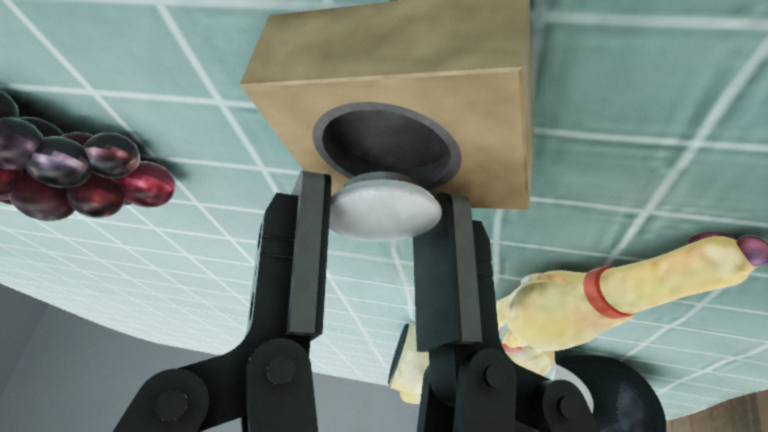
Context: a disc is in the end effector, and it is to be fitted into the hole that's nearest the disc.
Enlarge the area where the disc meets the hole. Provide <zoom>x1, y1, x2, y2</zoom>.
<zoom>290, 20, 550, 280</zoom>
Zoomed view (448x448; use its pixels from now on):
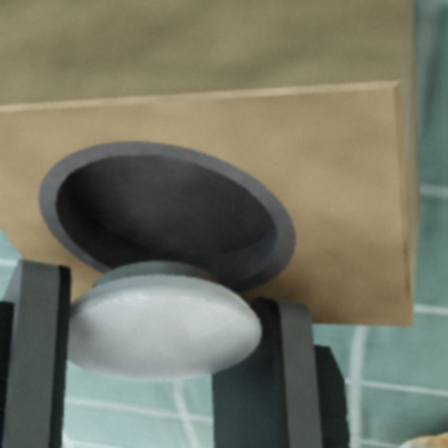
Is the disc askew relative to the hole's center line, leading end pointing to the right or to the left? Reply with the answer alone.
left
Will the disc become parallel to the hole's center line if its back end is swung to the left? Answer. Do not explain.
yes
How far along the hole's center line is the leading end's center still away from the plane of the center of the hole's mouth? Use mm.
7.5 mm
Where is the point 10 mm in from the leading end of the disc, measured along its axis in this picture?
[158, 356]
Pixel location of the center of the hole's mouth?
[165, 229]
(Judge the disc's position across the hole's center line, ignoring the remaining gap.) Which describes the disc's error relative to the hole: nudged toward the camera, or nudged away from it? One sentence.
It's nudged away from the camera.
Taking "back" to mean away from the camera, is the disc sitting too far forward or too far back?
too far back
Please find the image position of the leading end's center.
[156, 294]
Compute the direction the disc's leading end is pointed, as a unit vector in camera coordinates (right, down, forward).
[-0.02, -0.91, 0.42]
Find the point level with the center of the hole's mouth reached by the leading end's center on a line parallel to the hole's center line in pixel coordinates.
[166, 251]
